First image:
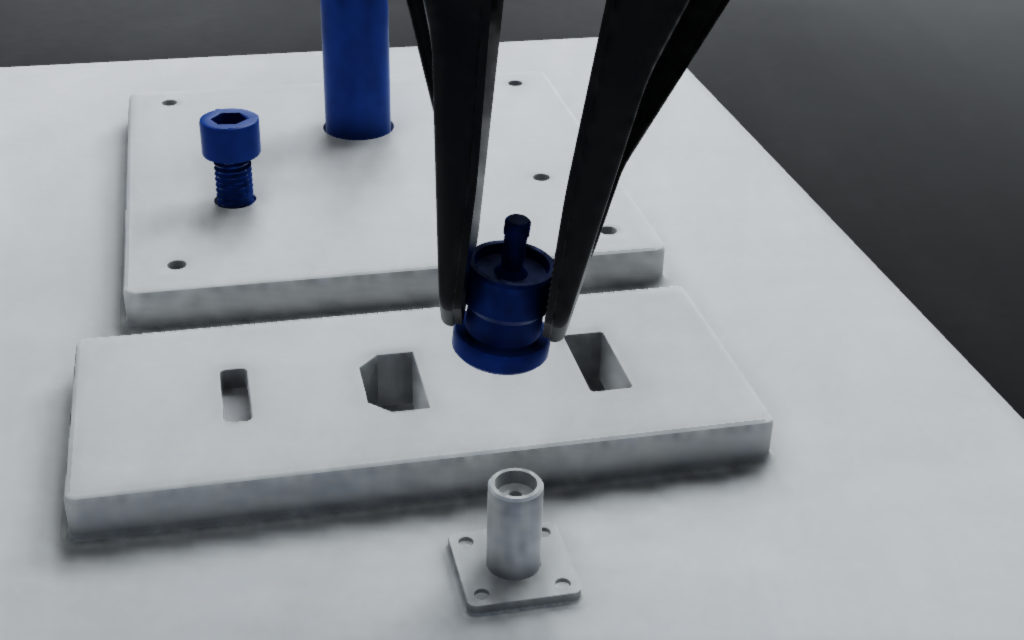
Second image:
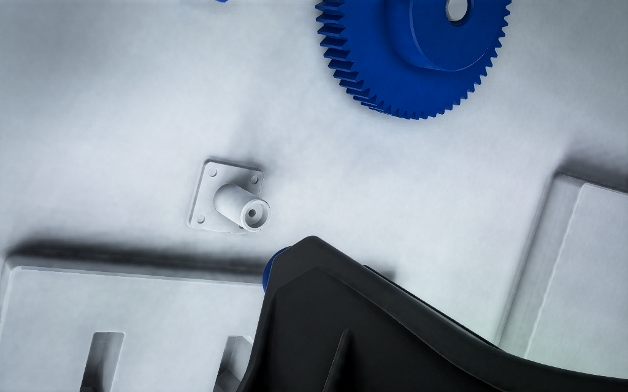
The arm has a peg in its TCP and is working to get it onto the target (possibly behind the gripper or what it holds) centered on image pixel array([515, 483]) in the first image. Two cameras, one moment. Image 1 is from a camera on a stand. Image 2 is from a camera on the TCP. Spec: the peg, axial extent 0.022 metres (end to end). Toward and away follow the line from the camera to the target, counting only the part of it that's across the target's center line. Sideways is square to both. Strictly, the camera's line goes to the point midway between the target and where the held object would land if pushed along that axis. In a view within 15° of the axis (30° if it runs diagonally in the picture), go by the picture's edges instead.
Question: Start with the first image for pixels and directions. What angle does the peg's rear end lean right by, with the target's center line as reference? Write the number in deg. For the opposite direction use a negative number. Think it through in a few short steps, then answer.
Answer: Leading end at (499, 348)
20 mm back along its center line: (516, 229)
If it were straight, that would be at (502, 224)
The difference has a component of 14.2 px right
At about 7.21 px/mm, that's 14.2 / 7.21 = 2.0 mm
Its rear end leans asin(2.0 / 20) = 6° that way, so its leading end points left
=> +6

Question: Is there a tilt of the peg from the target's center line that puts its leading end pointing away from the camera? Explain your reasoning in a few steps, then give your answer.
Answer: Leading end at (499, 348)
20 mm back along its center line: (516, 229)
If it were straight, that would be at (502, 224)
The difference has a component of 3.4 px toward the camera
At about 3.18 px/mm, that's 3.4 / 3.18 = 1.1 mm
Its rear end leans asin(1.1 / 20) = 3° that way, so its leading end points away from the camera
=> Yes

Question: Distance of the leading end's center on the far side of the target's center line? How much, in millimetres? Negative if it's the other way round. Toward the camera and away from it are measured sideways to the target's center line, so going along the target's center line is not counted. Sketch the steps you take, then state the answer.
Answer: The first image: leading end at (499, 348), target at (515, 483)
The second image: leading end at (290, 276), target at (256, 215)
Let g be the gap along the axis, d the offset away from the first image's camera, and s the offset to the right in the first image
s ≈ -2.9 mm
In the first image it looks 19.5 mm out along the axis: 0.8 g + 0.6 d + 0.01 s = 19.5
In the second image it looks 7.8 mm across the axis (down is positive): 1.0 d + 0.09 s = 7.8
Solving: g = 18.4 mm, d = 8.1 mm
=> +8.1

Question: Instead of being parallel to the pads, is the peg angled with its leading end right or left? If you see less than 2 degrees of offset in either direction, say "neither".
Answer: neither

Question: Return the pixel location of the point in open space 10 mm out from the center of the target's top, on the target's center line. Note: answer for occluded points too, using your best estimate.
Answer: (517, 427)

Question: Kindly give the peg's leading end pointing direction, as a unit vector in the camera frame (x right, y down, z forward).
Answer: [-0.12, 0.83, 0.54]

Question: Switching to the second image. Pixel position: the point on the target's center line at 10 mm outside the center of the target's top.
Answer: (277, 228)

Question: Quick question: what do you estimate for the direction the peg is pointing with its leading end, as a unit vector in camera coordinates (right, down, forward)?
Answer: [-0.50, -0.18, 0.84]

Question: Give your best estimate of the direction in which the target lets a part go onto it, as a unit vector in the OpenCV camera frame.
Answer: [-0.55, -0.26, 0.79]

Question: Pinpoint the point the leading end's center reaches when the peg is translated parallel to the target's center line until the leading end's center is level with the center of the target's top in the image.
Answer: (250, 249)

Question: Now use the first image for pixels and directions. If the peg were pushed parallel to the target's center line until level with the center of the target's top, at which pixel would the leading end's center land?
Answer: (497, 450)

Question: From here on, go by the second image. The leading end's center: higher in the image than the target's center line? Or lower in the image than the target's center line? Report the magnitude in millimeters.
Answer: Lower, 7.7 mm
